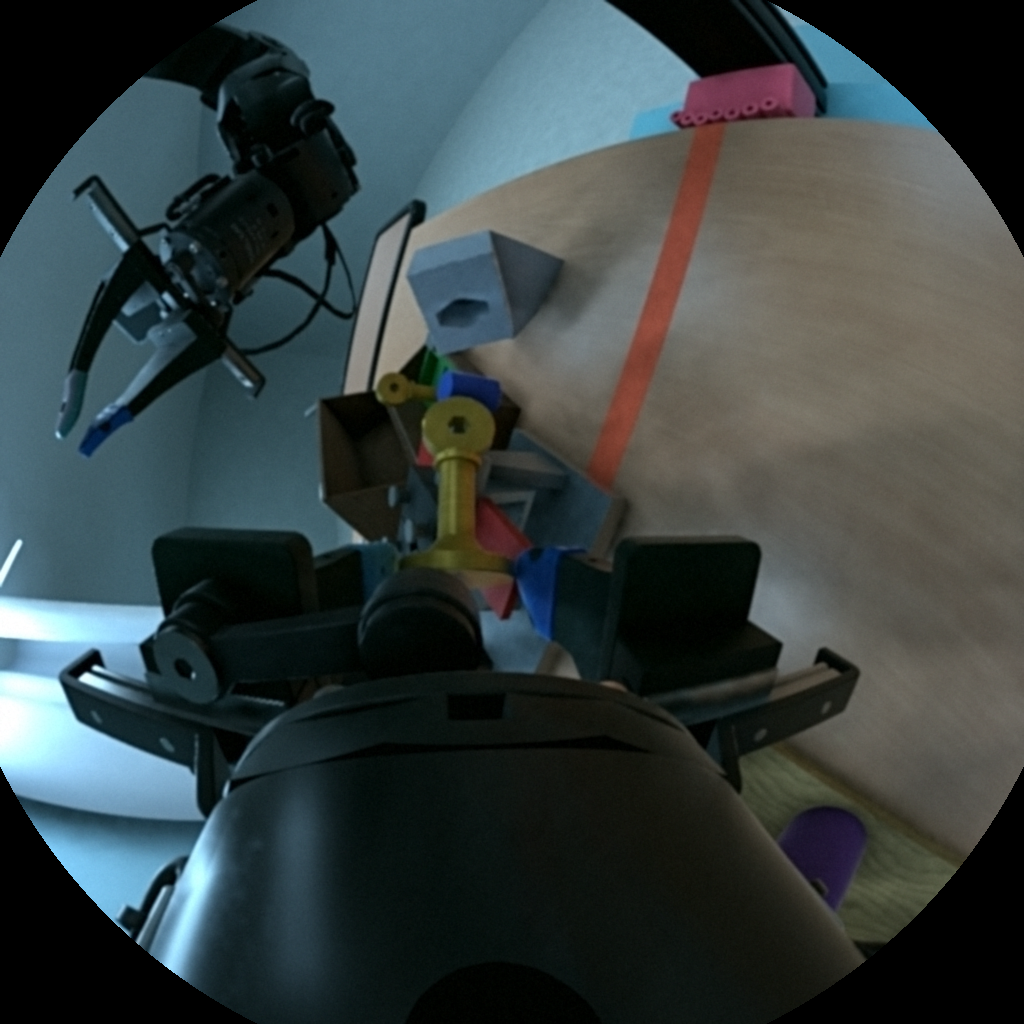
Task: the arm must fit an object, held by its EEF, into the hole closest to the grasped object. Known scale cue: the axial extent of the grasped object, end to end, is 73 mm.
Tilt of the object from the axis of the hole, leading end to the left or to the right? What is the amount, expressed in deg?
right, 1°

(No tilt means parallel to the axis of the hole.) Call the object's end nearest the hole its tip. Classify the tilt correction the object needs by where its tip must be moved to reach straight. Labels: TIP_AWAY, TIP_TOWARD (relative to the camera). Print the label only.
TIP_AWAY

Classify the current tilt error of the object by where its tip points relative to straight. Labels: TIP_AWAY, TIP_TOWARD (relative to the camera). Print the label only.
TIP_TOWARD

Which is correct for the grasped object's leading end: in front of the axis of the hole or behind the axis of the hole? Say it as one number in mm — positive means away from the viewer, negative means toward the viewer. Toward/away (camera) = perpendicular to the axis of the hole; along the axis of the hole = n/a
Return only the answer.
0.0

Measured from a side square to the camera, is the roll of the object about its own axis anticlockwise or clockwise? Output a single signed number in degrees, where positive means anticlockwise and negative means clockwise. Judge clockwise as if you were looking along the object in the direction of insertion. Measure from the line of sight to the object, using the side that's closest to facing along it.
-3

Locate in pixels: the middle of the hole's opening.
(463, 313)

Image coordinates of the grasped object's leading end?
(459, 401)

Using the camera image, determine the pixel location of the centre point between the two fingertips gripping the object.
(457, 569)

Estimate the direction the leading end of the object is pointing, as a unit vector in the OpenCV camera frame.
[-0.04, -0.94, 0.33]

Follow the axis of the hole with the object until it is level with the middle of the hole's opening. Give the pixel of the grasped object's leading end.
(462, 313)
